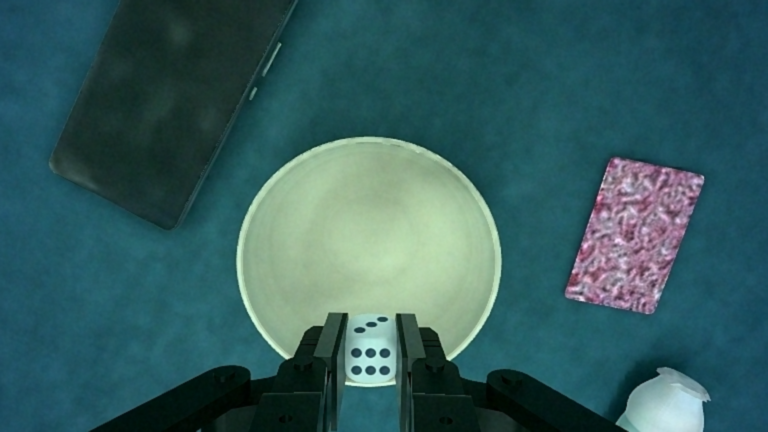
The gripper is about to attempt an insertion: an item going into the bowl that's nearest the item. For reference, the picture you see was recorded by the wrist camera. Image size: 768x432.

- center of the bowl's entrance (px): (369, 271)
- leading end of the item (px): (371, 333)
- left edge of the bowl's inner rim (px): (241, 268)
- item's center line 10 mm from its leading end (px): (371, 348)
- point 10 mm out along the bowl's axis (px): (369, 279)
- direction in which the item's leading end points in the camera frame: [-0.03, -0.26, 0.97]
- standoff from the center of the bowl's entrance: 33.1 mm
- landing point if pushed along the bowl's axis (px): (372, 296)
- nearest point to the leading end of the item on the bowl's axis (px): (368, 304)
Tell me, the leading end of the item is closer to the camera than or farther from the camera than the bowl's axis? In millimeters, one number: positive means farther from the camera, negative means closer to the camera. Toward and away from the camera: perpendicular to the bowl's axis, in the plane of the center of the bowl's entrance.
12.0
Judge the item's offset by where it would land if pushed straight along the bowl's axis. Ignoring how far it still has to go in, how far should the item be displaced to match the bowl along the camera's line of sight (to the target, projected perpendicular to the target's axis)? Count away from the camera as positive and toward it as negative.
-12.0 mm
